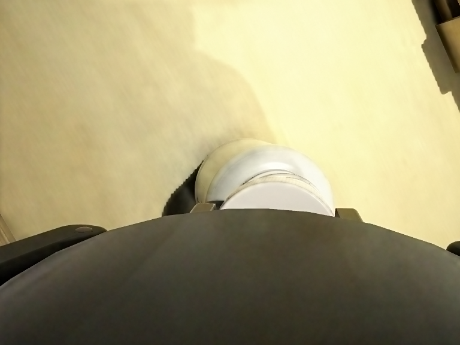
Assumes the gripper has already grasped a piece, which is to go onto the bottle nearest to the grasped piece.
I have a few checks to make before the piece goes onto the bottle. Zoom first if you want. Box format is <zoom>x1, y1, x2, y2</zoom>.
<zoom>150, 85, 410, 345</zoom>
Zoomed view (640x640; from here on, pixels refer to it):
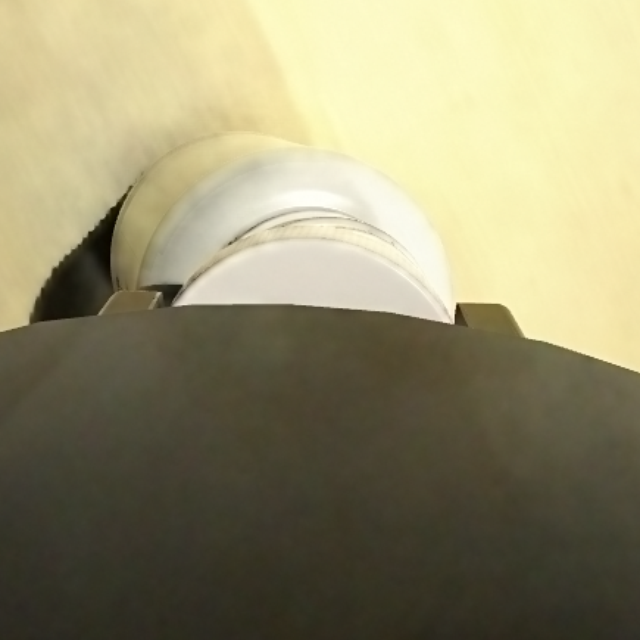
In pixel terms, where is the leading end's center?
[307, 378]
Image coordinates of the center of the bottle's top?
[331, 340]
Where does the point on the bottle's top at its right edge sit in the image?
[441, 337]
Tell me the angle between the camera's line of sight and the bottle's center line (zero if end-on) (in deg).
17°
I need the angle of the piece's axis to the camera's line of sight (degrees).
14°
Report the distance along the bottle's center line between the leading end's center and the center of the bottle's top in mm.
30.1 mm
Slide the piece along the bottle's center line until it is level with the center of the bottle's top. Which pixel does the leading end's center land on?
[266, 334]
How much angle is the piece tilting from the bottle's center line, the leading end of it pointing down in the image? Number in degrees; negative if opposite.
-1
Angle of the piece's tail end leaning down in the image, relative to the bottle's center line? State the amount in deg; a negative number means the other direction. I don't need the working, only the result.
1
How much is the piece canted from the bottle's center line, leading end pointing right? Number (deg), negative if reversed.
13
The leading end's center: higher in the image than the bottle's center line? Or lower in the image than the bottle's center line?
higher
